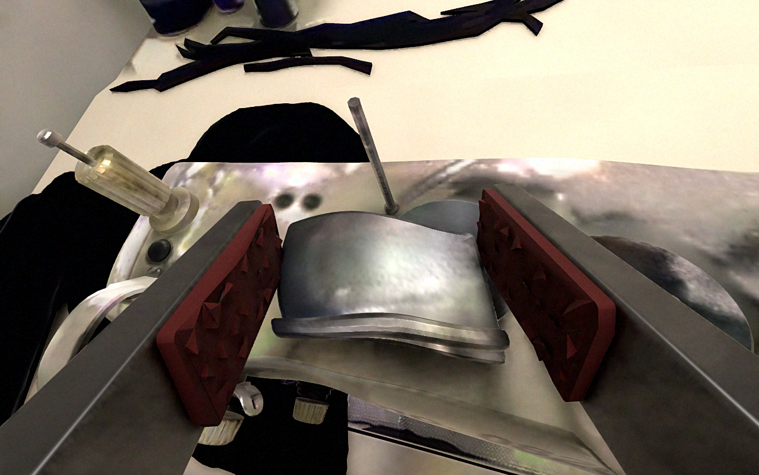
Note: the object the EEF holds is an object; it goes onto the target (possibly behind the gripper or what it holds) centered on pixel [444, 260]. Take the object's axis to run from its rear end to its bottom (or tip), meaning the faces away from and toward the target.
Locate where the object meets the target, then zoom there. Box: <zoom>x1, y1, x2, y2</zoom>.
<zoom>240, 95, 620, 475</zoom>
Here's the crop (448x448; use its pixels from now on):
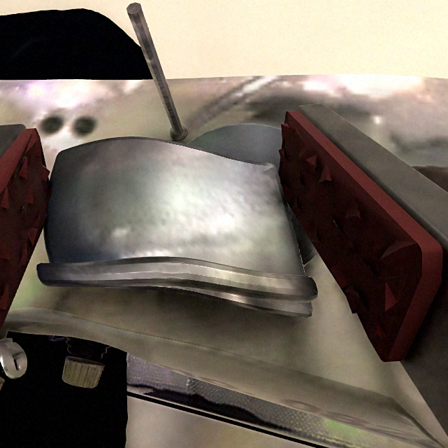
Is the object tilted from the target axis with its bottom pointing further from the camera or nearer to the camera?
Nearer
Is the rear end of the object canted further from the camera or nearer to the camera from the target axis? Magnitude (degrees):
2° further
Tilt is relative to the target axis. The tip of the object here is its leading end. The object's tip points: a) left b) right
a
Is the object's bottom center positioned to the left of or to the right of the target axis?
Left
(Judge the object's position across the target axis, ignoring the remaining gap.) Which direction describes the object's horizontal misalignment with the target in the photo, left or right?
Left
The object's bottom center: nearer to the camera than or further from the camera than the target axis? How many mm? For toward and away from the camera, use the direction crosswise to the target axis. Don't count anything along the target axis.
3.3 mm nearer
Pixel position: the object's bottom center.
[171, 213]
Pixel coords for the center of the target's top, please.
[240, 195]
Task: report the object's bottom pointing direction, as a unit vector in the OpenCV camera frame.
[0.03, 0.49, 0.87]
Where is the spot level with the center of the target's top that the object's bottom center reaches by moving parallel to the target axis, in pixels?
[184, 231]
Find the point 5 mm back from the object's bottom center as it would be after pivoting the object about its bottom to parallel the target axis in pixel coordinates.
[165, 206]
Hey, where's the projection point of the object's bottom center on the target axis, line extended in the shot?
[237, 171]
